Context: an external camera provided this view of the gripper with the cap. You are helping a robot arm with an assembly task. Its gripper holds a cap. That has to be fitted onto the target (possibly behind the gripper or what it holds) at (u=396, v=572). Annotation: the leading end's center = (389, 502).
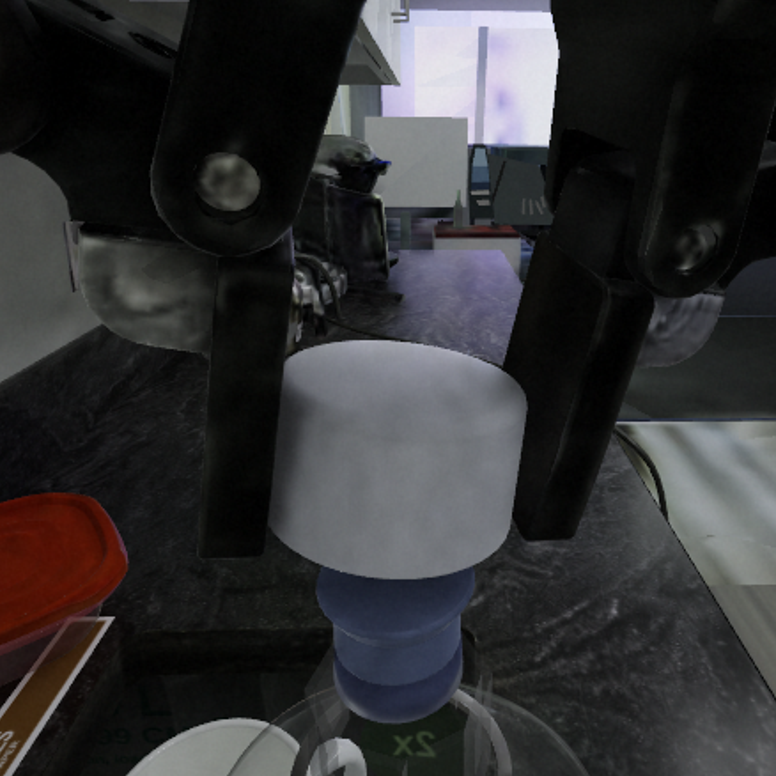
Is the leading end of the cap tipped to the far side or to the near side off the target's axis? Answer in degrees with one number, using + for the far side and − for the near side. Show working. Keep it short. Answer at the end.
Leading end at (389, 502)
10 mm back along its center line: (397, 431)
If it were straight, that would be at (387, 432)
The difference has a component of 1.4 px to the far side
At about 3.55 px/mm, that's 1.4 / 3.55 = 0.4 mm
Its tail end leans asin(0.4 / 10) = 2° that way, so its leading end points to the near side
Final answer: -2
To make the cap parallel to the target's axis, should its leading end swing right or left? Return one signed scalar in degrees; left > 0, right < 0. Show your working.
Leading end at (389, 502)
10 mm back along its center line: (397, 431)
If it were straight, that would be at (387, 432)
The difference has a component of 9.9 px right
At about 7.89 px/mm, that's 9.9 / 7.89 = 1.3 mm
Its tail end leans asin(1.3 / 10) = 7° that way, so its leading end points left
Final answer: -7
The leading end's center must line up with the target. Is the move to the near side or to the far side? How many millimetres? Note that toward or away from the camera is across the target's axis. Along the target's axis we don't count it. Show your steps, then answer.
Leading end at (389, 502), target at (396, 572)
Gap along the axis ≈ 9.0 mm
Pushed straight on, it lands at (390, 561)
Its miss has a component of 10.8 px to the far side
Scale that way ≈ 4.93 px/mm
Offset = 10.8 / 4.93 = 2.2 mm
Final answer: near side, 2.2 mm
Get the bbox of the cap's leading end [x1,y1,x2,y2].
[262, 448, 510, 581]
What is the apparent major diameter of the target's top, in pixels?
160 px
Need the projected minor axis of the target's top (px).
106 px
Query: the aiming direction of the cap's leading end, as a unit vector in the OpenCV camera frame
[-0.13, 0.97, 0.20]
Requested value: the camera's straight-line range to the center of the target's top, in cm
9.1 cm
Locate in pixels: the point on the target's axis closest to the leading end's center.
(395, 511)
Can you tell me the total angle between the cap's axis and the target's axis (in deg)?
8°
